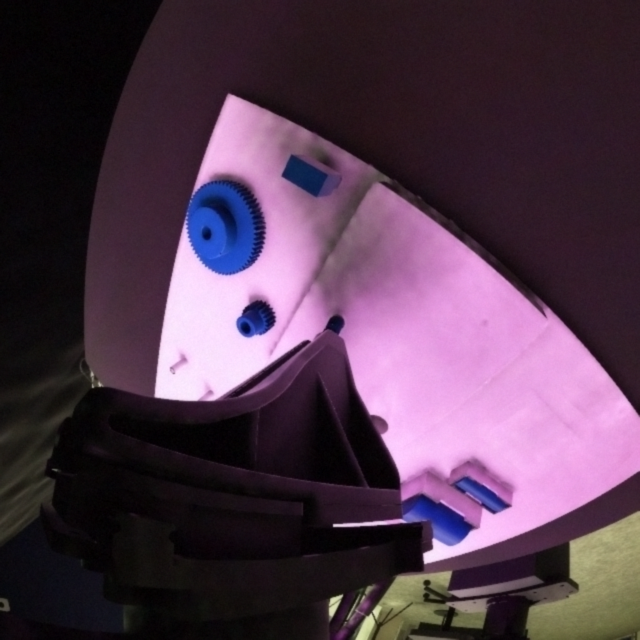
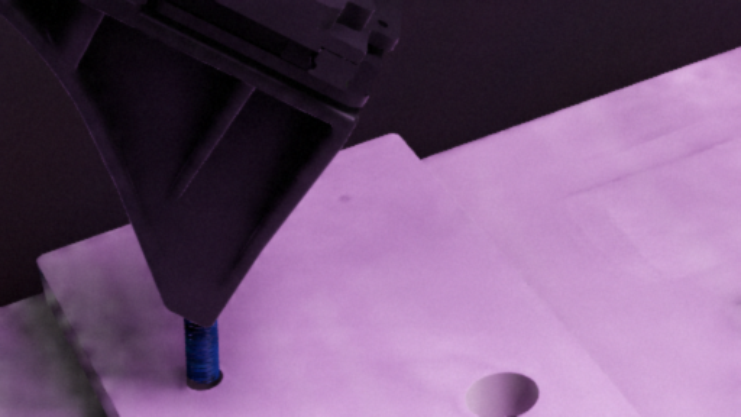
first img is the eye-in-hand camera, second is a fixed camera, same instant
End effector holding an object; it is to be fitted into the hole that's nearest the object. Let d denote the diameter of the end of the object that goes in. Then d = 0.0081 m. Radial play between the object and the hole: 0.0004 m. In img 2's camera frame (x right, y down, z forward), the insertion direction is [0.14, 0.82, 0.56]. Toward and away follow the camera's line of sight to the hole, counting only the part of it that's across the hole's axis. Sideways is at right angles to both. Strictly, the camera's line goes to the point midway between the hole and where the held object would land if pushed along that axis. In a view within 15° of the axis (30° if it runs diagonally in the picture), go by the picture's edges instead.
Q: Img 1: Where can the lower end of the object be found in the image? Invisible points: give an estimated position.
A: (336, 322)
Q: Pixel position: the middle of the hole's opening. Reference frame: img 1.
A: (337, 321)
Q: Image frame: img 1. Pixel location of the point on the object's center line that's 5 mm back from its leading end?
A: (334, 326)
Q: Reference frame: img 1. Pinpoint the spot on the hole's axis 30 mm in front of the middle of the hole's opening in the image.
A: (312, 348)
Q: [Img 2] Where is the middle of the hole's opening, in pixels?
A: (204, 378)
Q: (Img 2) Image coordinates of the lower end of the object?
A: (203, 375)
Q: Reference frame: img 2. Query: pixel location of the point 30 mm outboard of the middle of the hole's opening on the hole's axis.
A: (181, 279)
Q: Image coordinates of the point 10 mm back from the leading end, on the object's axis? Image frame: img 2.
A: (201, 340)
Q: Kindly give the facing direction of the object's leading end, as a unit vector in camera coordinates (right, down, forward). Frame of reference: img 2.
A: [0.00, 0.87, 0.49]
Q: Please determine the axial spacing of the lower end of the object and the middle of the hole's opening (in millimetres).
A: 0.9 mm
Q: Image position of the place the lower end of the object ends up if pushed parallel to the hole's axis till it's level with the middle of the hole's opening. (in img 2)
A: (203, 377)
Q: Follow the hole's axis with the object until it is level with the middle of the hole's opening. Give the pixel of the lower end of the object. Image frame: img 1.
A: (337, 321)
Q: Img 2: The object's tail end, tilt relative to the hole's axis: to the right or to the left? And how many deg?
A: right, 9°
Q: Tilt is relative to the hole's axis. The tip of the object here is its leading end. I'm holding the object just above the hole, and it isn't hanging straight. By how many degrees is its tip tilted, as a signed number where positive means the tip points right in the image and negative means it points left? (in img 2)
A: -9°
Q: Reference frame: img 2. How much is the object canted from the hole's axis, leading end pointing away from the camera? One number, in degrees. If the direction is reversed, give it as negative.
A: -3
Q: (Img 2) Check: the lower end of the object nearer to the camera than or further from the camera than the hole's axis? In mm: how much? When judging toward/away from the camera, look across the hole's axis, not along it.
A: further, 0.2 mm
